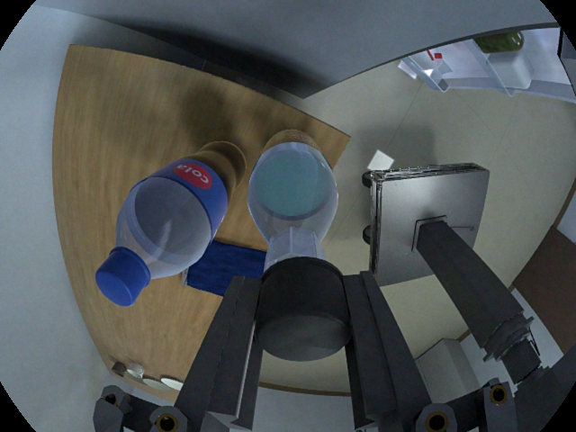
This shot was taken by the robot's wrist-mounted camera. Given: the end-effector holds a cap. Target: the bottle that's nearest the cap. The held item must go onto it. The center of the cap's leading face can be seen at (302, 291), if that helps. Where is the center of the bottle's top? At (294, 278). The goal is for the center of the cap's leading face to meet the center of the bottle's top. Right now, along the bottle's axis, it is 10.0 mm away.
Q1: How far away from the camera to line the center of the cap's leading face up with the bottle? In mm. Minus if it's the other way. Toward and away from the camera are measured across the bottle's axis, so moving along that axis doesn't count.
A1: 1.8
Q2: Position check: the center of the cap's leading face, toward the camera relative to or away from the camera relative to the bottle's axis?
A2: Toward
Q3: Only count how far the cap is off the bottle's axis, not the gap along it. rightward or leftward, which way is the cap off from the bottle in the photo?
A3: rightward
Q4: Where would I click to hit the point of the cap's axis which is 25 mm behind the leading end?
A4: (303, 340)
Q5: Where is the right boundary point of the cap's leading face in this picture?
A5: (345, 288)
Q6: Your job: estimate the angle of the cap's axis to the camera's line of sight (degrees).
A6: 46 degrees
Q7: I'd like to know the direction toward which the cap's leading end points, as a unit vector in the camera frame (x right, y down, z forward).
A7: [0.02, -0.45, 0.89]
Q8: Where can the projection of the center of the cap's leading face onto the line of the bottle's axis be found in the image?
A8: (295, 294)
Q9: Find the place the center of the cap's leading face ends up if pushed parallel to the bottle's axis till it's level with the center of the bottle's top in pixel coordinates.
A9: (301, 275)
